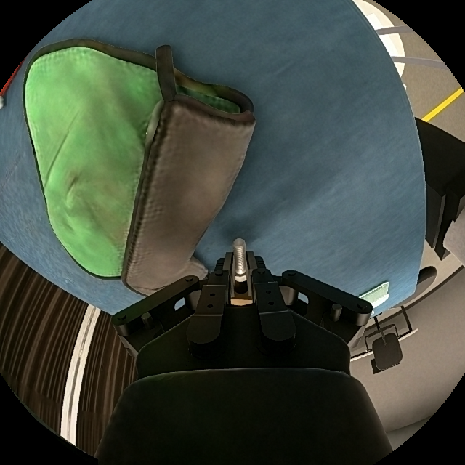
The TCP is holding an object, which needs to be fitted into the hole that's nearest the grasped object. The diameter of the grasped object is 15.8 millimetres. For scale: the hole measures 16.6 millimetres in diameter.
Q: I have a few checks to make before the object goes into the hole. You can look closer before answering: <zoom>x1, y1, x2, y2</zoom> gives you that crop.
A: <zoom>170, 220, 270, 320</zoom>
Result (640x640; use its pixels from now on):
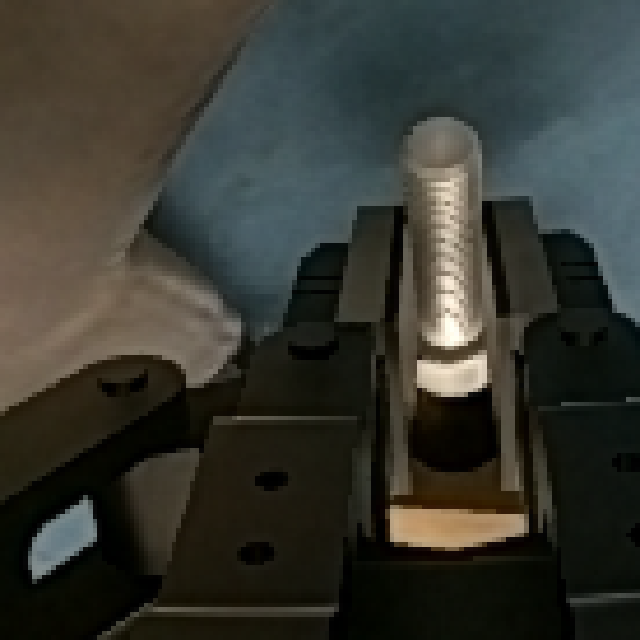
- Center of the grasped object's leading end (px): (452, 353)
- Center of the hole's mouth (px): (458, 422)
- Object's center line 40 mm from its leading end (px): (443, 192)
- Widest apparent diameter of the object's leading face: 105 px
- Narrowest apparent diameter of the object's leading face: 90 px
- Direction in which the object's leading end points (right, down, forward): [0.06, 0.68, 0.73]
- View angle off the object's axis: 30°
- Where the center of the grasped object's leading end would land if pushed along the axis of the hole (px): (454, 360)
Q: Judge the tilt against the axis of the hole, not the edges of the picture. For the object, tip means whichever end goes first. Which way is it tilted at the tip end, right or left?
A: left
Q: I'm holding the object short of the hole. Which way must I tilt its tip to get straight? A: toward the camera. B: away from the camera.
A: A
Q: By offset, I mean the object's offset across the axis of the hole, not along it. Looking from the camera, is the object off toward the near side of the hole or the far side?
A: Far side
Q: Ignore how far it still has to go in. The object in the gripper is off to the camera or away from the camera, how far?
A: Away from the camera, 10.8 mm.
